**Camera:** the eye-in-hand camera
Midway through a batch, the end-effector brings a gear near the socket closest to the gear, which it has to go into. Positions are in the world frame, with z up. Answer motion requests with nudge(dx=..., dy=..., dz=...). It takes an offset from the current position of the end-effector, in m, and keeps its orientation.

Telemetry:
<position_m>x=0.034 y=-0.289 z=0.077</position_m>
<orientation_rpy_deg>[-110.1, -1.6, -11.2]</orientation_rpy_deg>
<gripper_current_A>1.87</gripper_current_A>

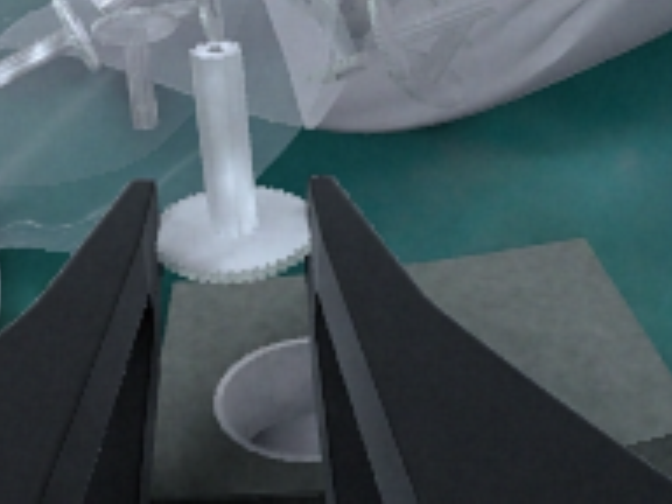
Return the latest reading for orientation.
[-110.1, -1.6, -11.2]
